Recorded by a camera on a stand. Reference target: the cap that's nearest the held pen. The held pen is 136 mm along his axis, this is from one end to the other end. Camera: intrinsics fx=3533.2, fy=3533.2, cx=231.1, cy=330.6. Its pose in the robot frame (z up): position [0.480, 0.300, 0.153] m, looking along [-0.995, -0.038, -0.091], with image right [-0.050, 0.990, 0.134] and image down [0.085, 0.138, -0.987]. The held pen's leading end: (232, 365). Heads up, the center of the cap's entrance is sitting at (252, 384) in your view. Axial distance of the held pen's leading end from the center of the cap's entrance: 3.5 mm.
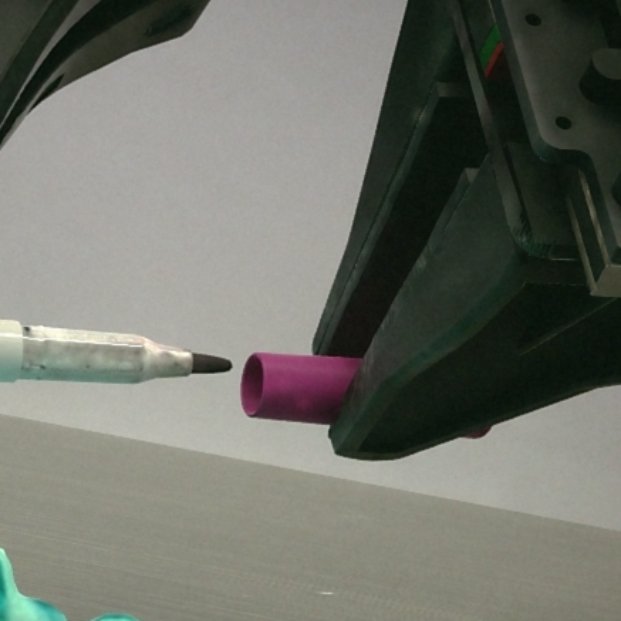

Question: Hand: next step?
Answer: Swing the held pen's back end 3.0 degrees toward the viewer, pivoting on its leading end. Shift the held pen 2.8 mm toward the bottom of the picture. Then push it straight in.

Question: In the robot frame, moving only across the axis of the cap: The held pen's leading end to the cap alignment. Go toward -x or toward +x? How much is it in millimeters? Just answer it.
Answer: +x, 1.0 mm

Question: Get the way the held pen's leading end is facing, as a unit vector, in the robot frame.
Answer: [-0.36, 0.93, 0.04]

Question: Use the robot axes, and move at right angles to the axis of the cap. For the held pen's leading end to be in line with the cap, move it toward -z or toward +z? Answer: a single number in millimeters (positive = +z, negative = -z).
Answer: -2.7

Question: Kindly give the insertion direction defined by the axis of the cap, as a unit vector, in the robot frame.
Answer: [-0.40, 0.92, 0.01]

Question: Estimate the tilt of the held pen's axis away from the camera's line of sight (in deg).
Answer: 71.6 degrees

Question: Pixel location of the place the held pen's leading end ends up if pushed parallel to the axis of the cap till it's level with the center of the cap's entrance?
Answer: (251, 367)

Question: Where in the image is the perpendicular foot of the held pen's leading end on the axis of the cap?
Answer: (232, 383)
